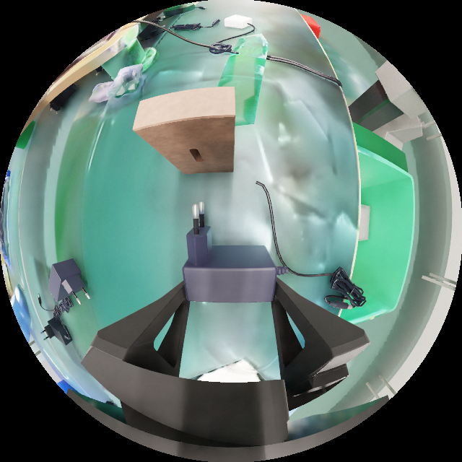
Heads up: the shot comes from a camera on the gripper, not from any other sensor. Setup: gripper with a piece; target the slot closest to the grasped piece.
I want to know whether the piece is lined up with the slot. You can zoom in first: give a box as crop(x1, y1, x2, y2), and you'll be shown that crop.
crop(120, 90, 370, 340)
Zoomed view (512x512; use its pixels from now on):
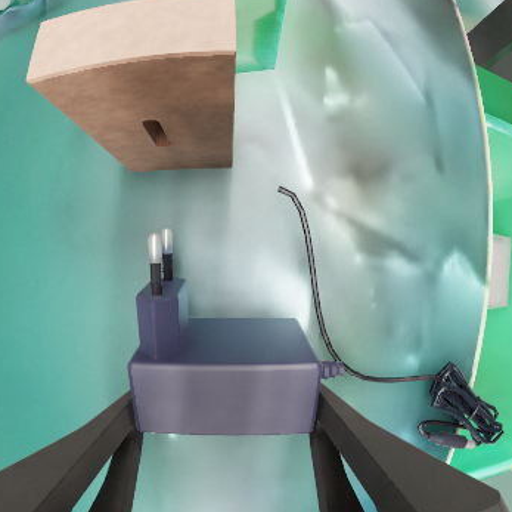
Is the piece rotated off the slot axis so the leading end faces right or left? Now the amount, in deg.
left, 2°
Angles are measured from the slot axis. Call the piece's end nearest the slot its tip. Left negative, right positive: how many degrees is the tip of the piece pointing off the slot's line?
-2°
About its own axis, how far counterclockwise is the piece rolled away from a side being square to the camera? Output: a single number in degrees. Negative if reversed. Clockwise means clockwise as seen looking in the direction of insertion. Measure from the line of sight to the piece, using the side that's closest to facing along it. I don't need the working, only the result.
12
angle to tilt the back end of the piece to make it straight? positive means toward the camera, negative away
+10°
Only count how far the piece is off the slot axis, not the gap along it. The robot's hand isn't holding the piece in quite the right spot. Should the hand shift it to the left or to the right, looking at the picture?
It should shift it to the left.
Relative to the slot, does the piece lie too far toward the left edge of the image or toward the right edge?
It lies too far toward the right edge.
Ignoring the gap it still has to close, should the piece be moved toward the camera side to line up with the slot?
Yes
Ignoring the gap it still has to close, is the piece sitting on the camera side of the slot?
No
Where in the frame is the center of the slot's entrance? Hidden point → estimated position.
[157, 134]
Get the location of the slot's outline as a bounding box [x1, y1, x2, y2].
[142, 120, 170, 146]
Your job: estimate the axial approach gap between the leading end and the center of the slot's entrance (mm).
31.4 mm
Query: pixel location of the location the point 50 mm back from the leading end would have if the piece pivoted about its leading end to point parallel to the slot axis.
[165, 378]
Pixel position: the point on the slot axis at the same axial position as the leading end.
[155, 228]
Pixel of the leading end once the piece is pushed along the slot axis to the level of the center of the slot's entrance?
[162, 139]
